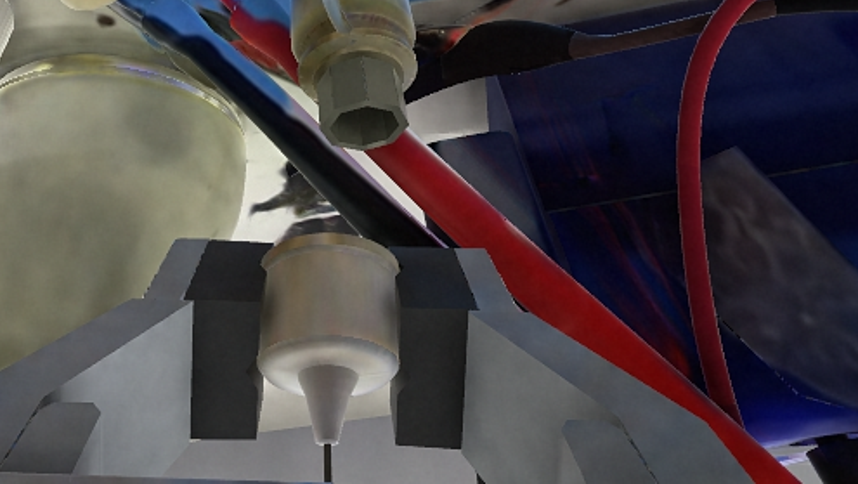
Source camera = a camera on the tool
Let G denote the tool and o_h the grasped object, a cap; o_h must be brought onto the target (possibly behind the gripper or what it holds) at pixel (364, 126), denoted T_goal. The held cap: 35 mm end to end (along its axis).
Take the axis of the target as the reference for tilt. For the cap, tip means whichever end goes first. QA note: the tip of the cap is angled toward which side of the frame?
Right
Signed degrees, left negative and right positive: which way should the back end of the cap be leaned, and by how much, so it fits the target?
+4.2°
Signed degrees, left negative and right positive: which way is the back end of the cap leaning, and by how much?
-4.2°
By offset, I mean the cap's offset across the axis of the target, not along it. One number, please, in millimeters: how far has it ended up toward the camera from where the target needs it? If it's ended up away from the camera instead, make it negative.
-8.7 mm
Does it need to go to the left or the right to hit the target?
right
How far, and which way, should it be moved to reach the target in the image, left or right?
7.1 mm right
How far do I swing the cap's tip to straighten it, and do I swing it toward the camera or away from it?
7.2°, toward the camera
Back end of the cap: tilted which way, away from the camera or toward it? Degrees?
Toward the camera, 7.2°
